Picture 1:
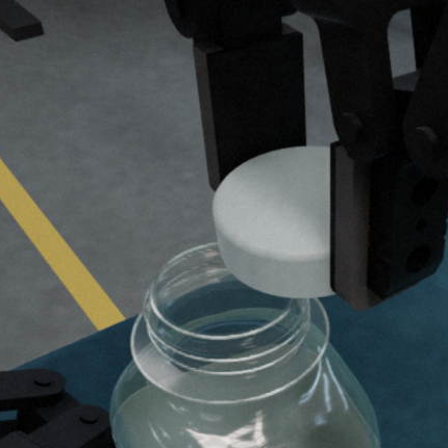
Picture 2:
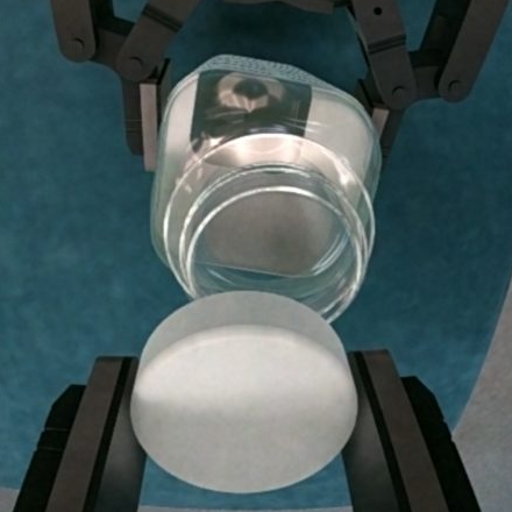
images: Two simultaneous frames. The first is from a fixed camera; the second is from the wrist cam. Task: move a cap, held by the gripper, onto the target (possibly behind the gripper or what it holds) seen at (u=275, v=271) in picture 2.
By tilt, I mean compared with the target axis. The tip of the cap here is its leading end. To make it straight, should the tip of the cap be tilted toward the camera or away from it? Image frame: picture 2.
The tip should be tilted 4° toward the camera.

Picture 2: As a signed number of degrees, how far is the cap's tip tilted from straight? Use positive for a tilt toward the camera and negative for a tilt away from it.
-4°

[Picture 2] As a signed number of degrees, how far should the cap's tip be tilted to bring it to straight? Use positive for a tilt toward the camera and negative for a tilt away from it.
+4°

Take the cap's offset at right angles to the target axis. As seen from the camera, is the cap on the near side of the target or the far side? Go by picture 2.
far

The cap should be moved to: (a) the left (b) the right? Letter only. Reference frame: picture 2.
b

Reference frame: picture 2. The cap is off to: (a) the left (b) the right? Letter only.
a
